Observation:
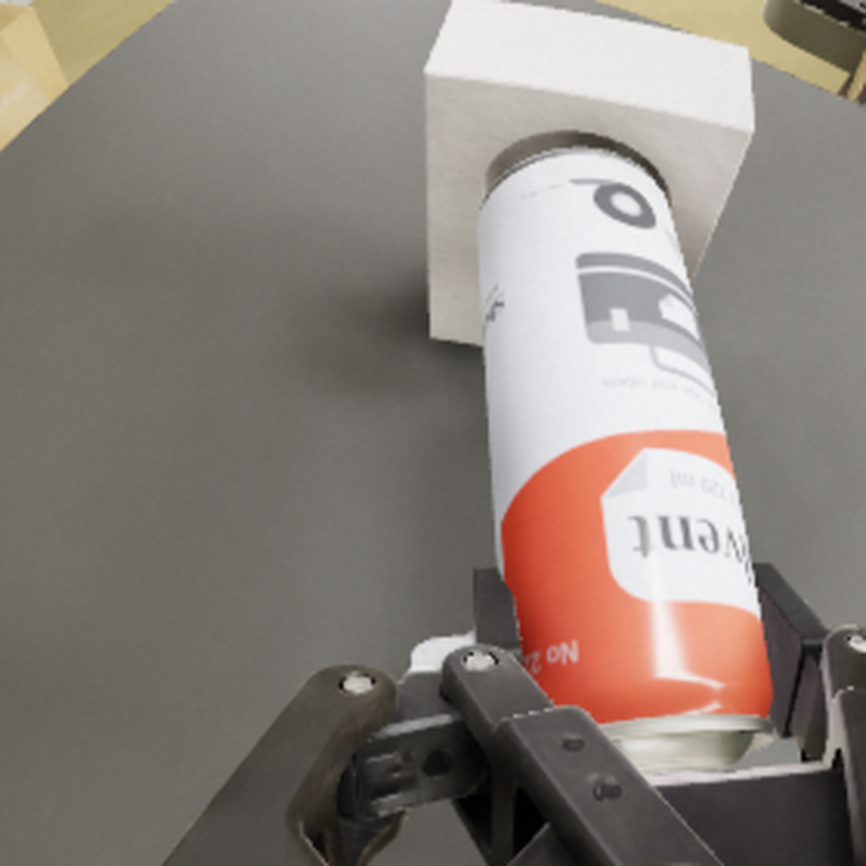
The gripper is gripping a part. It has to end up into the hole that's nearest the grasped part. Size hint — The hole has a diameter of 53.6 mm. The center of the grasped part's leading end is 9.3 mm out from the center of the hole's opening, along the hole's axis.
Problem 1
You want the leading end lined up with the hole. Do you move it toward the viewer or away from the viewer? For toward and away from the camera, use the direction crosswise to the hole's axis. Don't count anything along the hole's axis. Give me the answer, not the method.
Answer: away

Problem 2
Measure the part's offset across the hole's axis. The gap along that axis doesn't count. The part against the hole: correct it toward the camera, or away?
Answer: away

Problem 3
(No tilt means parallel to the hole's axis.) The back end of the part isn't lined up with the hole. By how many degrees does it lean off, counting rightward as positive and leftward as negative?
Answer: +12°

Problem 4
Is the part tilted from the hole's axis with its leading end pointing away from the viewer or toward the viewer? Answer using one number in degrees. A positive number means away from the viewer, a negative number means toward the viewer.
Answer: 4

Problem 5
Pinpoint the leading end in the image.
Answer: x=572, y=218

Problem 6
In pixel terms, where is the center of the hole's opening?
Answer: x=576, y=202

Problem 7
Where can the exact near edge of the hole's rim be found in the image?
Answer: x=587, y=132

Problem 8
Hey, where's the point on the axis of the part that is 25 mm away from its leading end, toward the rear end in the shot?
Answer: x=583, y=284

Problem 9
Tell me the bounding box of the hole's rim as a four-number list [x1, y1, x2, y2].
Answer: [482, 130, 671, 263]

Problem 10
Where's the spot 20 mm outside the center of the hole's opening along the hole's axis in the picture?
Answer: x=568, y=253

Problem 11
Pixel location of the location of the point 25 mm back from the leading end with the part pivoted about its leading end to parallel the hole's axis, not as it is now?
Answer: x=561, y=286

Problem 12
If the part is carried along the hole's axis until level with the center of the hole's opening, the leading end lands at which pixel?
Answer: x=575, y=195

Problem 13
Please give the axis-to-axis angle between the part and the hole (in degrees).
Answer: 13
